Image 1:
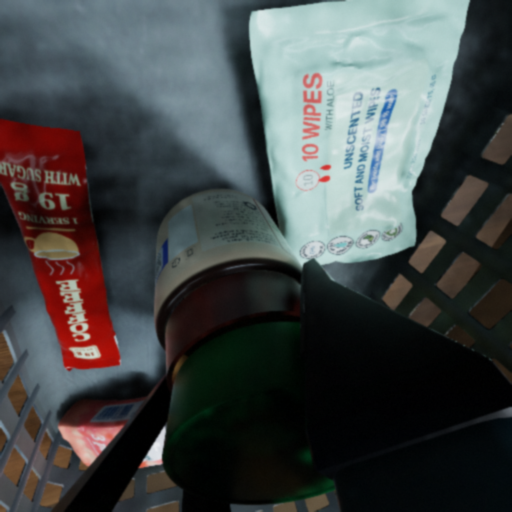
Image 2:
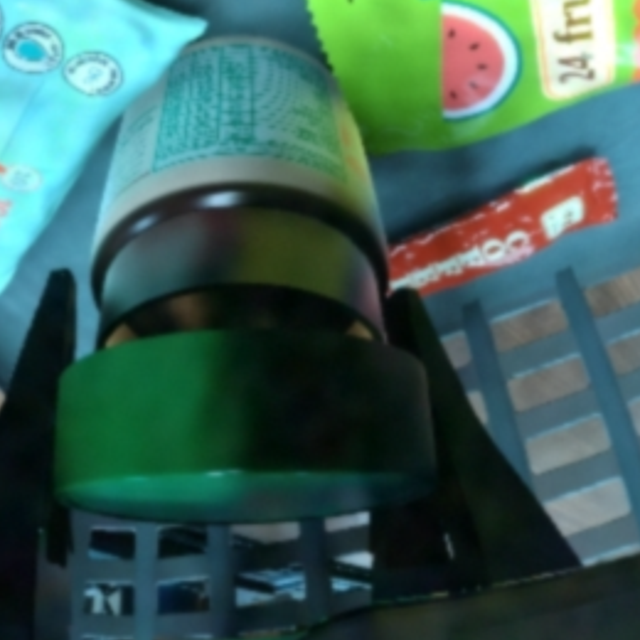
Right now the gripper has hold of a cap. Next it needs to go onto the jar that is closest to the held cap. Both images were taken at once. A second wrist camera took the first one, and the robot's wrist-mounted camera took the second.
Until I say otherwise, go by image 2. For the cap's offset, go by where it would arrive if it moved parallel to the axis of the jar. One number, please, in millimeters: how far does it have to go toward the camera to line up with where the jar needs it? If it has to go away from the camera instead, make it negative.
-6.3 mm
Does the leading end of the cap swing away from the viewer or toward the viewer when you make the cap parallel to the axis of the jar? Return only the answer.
Away
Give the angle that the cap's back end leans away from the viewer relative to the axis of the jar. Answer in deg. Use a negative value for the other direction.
13.2
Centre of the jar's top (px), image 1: (252, 366)
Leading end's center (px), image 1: (271, 392)
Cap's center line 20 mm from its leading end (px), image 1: (280, 456)
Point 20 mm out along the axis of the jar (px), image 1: (269, 426)
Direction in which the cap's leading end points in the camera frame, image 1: [-0.08, -0.51, 0.85]
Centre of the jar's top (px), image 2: (241, 376)
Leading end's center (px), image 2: (242, 397)
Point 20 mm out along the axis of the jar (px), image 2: (242, 468)
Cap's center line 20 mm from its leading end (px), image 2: (246, 504)
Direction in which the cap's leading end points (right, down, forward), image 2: [-0.05, -0.83, 0.56]
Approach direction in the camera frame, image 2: [-0.04, -0.68, 0.74]
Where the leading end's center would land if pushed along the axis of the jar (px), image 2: (241, 359)
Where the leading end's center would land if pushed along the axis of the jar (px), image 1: (264, 369)
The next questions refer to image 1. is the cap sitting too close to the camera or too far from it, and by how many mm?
too far from the camera, 5.1 mm
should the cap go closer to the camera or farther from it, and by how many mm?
closer to the camera, 5.1 mm
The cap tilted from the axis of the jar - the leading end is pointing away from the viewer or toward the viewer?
Away
